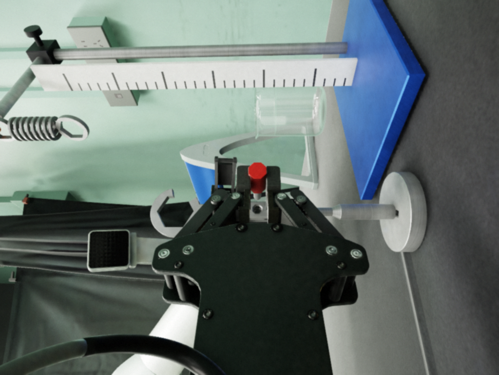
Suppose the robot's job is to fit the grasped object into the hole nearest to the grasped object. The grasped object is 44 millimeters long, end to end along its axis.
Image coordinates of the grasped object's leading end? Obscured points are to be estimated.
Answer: (257,198)
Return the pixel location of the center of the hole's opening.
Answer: (257,209)
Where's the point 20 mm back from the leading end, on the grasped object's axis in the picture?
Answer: (257,187)
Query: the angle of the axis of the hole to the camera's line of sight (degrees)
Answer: 16°
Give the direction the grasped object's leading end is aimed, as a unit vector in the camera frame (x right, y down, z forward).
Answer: [0.02, 0.39, 0.92]
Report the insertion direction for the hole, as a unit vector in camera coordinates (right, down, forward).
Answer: [0.01, 0.35, 0.94]
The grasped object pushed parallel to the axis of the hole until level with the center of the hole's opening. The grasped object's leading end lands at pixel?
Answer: (257,202)
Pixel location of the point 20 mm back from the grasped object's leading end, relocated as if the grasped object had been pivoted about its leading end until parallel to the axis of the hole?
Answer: (257,188)
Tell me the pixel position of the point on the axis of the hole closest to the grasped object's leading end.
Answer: (257,205)
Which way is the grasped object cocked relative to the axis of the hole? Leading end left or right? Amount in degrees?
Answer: right, 1°
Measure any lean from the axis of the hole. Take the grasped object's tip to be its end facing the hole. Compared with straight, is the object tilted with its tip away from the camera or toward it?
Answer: It's tilted with its tip toward the camera.
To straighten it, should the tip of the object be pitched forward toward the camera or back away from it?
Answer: The tip should be pitched back away from the camera.
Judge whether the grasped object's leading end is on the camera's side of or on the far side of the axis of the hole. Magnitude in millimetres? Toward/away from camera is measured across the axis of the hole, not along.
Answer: far side, 5 mm
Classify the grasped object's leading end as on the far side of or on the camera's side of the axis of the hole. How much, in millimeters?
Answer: far side, 5 mm
